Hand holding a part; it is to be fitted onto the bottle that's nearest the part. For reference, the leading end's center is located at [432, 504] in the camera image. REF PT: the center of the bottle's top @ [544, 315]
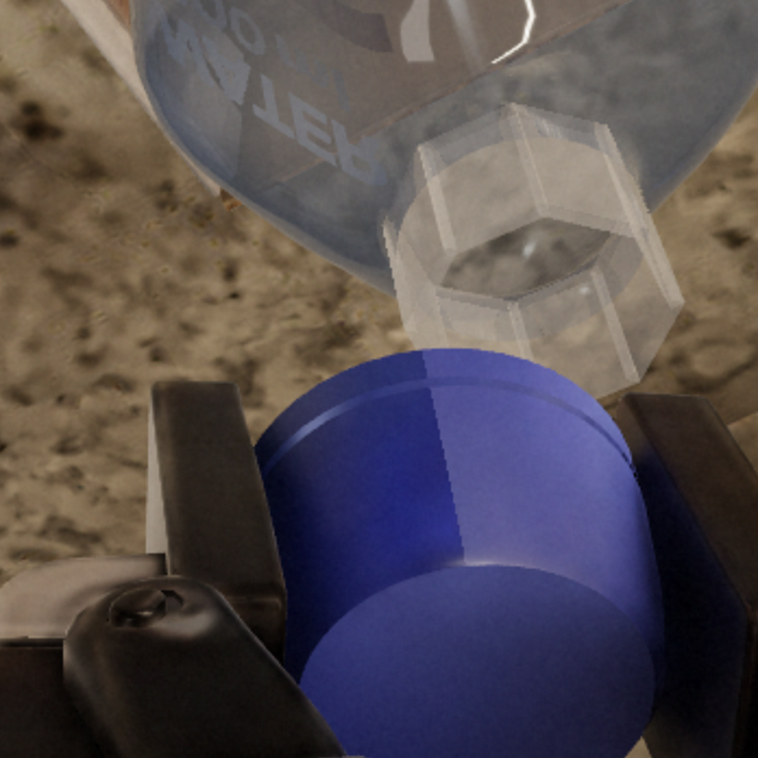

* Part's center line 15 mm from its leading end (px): [460, 636]
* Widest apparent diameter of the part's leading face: 403 px
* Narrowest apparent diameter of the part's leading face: 309 px
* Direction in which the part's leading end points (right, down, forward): [0.01, -0.51, 0.86]
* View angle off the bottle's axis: 40.2 degrees
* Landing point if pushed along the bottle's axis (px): [380, 248]
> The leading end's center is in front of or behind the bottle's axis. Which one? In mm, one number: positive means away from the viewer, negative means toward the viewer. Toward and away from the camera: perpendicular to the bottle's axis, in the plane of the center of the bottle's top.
-12.3
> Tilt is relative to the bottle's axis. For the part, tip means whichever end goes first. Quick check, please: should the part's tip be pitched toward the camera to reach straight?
Yes
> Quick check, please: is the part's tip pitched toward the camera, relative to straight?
No
